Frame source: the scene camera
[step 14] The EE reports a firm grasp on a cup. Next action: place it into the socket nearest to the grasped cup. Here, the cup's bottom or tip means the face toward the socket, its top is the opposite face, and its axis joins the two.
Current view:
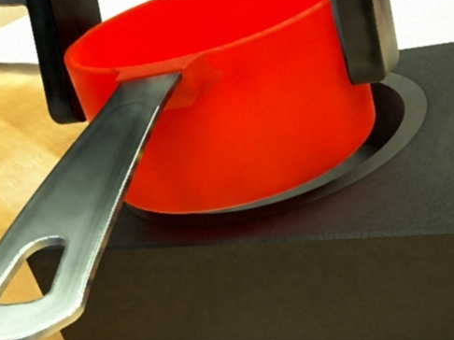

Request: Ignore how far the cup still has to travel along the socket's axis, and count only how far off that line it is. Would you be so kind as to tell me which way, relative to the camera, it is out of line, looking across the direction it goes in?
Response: Toward the camera
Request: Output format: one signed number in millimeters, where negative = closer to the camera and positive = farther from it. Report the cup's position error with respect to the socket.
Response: -16.1
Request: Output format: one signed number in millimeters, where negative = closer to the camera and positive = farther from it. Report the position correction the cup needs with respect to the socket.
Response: 16.1
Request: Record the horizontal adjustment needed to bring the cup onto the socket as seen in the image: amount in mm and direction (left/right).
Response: 6.5 mm right
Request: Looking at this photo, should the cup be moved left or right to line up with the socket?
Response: It should be moved right.
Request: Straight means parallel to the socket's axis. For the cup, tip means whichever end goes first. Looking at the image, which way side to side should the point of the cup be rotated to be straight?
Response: Right
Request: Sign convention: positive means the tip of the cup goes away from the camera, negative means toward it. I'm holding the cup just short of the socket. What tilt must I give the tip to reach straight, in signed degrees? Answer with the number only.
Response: 2.7
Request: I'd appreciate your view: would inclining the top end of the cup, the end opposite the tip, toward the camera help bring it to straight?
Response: Yes
